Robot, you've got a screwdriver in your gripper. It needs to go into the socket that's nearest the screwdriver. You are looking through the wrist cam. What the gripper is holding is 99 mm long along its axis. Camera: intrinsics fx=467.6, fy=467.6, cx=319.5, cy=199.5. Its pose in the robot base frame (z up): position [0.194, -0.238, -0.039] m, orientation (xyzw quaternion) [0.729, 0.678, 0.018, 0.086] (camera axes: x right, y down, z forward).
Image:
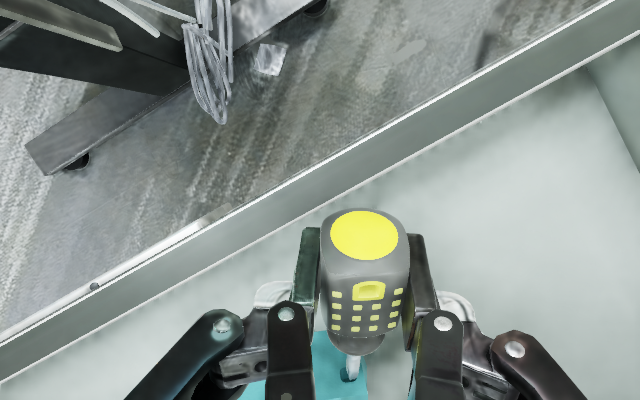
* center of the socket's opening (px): x=348, y=374
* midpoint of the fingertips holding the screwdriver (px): x=361, y=249
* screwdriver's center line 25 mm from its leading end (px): x=354, y=349
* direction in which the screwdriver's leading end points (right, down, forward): [0.00, 0.73, 0.68]
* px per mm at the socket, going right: 2.1
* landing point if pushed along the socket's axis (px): x=351, y=379
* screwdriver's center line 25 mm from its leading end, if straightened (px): x=351, y=348
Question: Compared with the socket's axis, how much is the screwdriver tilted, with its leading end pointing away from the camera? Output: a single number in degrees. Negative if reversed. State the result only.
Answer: 1
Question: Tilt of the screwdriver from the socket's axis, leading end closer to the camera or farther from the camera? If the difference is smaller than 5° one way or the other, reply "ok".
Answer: ok
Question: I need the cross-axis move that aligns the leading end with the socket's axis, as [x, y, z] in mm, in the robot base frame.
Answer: [-1.5, -1.6, -2.1]
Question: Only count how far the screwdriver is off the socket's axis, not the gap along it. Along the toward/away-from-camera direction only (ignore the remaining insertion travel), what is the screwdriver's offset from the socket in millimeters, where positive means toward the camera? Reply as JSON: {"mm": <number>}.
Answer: {"mm": 2.5}
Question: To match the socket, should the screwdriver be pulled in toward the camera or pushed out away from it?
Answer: Pushed out
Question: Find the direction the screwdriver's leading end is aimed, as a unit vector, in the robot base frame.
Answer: [0.82, -0.11, -0.56]
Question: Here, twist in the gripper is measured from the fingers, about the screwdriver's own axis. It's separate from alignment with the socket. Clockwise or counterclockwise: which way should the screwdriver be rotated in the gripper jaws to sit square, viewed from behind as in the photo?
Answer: Clockwise
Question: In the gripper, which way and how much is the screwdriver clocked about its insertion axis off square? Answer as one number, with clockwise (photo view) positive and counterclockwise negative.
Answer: -17°
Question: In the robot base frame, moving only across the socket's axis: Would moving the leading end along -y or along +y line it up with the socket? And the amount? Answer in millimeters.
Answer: 1.6 mm -y
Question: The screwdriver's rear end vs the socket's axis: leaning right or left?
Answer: right
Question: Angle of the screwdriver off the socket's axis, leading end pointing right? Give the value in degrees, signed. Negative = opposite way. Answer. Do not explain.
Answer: -3
